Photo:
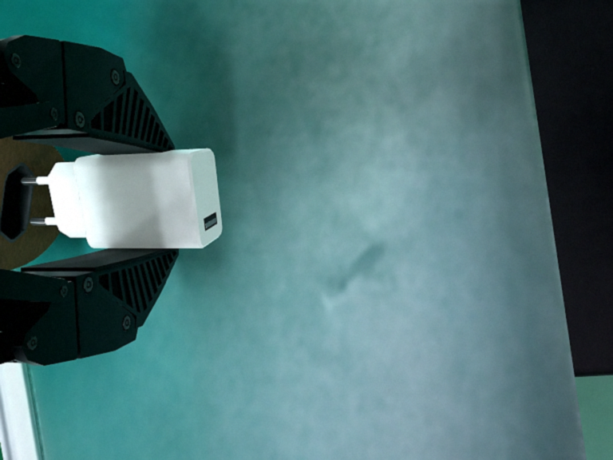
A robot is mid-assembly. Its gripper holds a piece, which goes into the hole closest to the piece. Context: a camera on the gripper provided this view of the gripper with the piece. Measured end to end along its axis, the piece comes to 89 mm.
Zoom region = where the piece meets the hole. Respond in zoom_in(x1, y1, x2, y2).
zoom_in(0, 40, 360, 400)
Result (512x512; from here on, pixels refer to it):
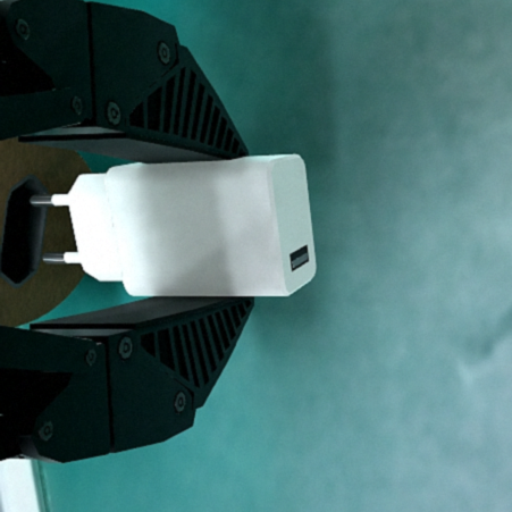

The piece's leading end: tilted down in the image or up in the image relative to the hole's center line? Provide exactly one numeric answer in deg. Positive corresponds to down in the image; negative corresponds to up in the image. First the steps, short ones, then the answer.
Leading end at (37, 229)
50 mm back along its center line: (176, 226)
If it were straight, that would be at (166, 266)
The difference has a component of 41.5 px up in the image
At about 3.31 px/mm, that's 41.5 / 3.31 = 12.5 mm
Its rear end leans asin(12.5 / 50) = 14° that way, so its leading end points down in the image
=> 14

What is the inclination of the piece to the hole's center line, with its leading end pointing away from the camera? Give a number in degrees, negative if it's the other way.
-1

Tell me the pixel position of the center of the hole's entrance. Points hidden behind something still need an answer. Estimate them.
(24, 231)

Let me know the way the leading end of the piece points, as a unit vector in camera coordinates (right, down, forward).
[-0.98, 0.01, 0.22]

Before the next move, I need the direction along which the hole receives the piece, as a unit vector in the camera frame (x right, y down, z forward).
[-0.93, -0.24, 0.27]

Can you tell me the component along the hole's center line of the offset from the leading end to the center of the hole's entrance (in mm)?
5.4 mm

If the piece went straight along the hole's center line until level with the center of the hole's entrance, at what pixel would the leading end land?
(24, 225)
